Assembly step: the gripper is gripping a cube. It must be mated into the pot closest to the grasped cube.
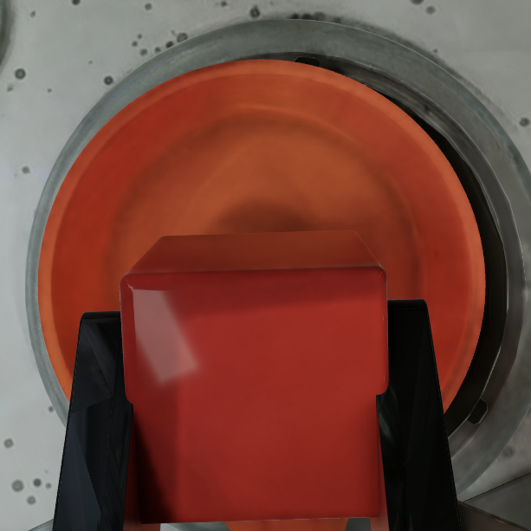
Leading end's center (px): (261, 327)
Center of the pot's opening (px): (260, 284)
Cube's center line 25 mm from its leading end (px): (257, 387)
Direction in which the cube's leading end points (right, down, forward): [0.01, -0.11, 0.99]
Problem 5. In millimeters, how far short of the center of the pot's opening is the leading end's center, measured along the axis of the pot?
Can't tell exactly when looking along the axis: about 29 to 45 mm. A look from the side would settle it.
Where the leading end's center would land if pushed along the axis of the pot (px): (264, 301)
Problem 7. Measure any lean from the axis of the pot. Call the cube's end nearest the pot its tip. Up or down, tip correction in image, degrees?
Down 8°
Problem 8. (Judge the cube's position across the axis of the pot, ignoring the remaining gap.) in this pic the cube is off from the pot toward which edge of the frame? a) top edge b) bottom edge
b
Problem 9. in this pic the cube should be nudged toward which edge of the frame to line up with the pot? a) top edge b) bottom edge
a
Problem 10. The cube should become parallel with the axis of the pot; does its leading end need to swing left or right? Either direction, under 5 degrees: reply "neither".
neither
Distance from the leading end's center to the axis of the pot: 3.6 mm
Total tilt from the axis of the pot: 8 degrees
